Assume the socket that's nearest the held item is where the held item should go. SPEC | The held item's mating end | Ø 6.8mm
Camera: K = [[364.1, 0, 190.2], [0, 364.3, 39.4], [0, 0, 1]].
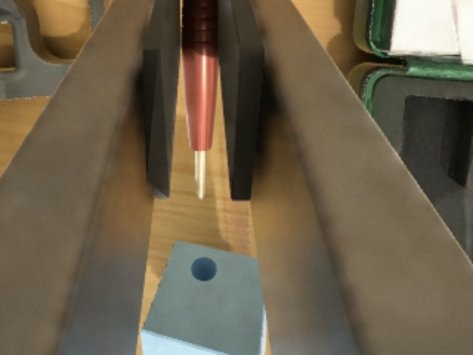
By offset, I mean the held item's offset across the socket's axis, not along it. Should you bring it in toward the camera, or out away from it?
Out away from it
